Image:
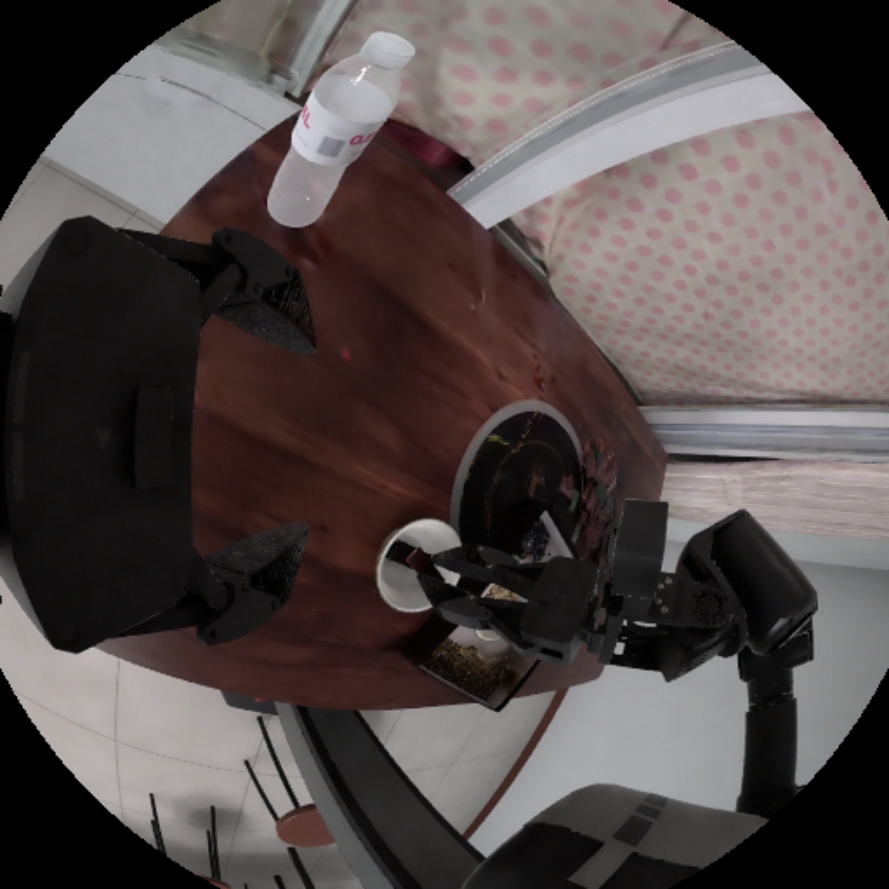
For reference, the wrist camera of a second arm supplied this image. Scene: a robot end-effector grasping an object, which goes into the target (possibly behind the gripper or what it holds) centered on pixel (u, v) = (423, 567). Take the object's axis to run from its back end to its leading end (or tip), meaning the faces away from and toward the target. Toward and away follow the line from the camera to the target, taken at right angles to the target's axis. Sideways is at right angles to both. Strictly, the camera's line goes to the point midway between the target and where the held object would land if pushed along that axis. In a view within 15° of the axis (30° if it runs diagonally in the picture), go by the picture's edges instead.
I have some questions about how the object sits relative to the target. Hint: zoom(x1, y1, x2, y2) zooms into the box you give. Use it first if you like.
zoom(340, 480, 520, 660)
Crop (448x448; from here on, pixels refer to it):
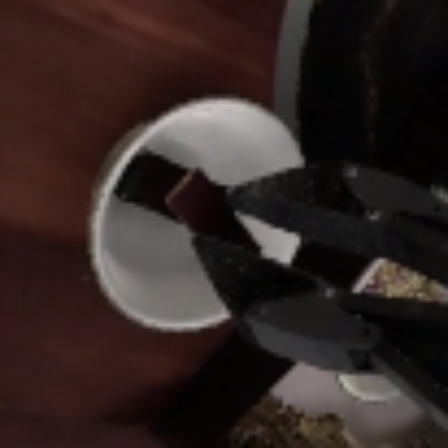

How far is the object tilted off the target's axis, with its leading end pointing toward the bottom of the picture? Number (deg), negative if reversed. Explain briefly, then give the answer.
Leading end at (214,225)
10 mm back along its center line: (229,227)
If it were straight, that would be at (227,233)
The difference has a component of 6.4 px toward the top of the picture
At about 2.35 px/mm, that's 6.4 / 2.35 = 2.7 mm
Its back end leans asin(2.7 / 10) = 16° that way, so its leading end points toward the bottom of the picture
Final answer: 16
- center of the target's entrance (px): (207,219)
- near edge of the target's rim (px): (121,166)
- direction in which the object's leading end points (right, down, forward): [-0.65, 0.22, 0.73]
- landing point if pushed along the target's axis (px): (204,219)
